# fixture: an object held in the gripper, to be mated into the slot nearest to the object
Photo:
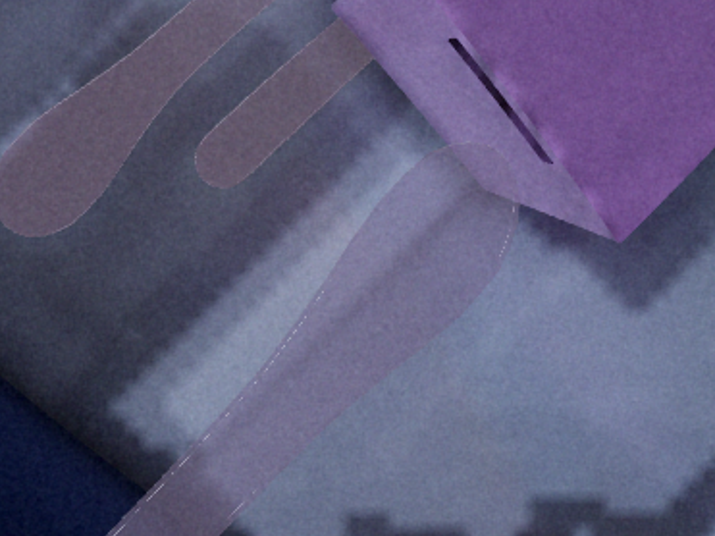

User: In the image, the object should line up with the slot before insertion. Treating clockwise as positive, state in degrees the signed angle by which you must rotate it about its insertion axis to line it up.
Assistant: -12°

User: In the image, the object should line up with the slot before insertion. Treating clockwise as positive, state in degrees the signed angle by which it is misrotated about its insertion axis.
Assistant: +12°

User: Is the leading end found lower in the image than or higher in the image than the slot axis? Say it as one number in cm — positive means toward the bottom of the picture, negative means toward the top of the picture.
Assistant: 0.78

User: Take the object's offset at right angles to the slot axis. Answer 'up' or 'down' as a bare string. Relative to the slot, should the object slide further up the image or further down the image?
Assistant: up

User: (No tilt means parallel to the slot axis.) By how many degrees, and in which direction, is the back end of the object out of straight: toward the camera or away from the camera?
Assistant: 18°, toward the camera

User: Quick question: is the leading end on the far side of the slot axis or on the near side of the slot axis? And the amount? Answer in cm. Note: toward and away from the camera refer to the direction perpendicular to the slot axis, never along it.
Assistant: 0.15 cm to the near side

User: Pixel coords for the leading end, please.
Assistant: (509, 166)

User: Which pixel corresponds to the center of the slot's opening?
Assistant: (502, 102)

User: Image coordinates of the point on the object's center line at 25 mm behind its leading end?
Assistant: (400, 284)

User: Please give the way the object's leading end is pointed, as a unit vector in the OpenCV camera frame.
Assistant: [0.66, -0.70, 0.27]

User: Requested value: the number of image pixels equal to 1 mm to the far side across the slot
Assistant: 1.9

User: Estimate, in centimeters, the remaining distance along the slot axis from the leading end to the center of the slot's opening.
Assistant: 0.64 cm

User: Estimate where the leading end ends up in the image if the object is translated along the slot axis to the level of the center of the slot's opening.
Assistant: (539, 138)

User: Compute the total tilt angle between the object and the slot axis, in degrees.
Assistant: 19
